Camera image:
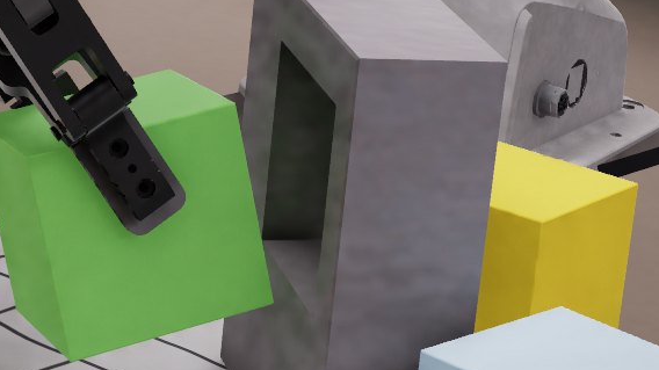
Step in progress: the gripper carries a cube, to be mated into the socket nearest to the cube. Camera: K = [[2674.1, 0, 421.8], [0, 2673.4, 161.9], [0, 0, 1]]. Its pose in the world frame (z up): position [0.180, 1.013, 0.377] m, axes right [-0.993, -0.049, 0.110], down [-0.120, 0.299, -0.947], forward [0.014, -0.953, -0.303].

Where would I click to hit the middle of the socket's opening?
x=297, y=175

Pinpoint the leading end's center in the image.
x=221, y=183

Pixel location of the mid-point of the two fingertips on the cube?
x=126, y=194

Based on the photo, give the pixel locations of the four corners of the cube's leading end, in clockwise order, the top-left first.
x=170, y=68, x=235, y=102, x=274, y=304, x=208, y=257

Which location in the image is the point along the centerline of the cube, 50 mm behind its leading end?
x=80, y=221

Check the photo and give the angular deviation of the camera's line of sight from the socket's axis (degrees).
75°

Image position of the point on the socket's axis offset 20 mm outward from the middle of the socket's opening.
x=238, y=175

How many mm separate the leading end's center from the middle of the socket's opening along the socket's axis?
20.8 mm

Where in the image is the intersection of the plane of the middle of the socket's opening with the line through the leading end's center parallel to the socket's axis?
x=281, y=183

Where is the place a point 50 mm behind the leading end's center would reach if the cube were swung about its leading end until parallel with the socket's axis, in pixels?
x=73, y=181

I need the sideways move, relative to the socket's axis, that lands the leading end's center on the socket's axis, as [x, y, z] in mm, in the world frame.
[-6.2, 17.5, 9.2]

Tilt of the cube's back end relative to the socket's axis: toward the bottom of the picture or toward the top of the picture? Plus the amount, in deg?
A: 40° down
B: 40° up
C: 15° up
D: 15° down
D

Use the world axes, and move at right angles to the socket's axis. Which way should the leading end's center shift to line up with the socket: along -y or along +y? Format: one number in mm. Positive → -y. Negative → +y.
-17.5

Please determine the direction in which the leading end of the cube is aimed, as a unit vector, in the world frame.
[-0.87, -0.44, 0.24]

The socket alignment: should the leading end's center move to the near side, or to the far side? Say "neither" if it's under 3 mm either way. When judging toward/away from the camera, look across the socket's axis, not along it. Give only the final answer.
near side

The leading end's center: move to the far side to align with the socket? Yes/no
no

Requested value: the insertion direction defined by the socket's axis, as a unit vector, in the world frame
[-0.94, -0.33, 0.00]

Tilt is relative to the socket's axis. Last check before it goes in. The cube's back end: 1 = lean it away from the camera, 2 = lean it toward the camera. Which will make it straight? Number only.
1

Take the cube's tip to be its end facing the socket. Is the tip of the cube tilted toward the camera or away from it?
away

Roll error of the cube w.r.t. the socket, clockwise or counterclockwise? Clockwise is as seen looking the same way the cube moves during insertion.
counterclockwise

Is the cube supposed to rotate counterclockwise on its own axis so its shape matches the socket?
no

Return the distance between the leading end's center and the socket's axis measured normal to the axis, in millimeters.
20.7 mm
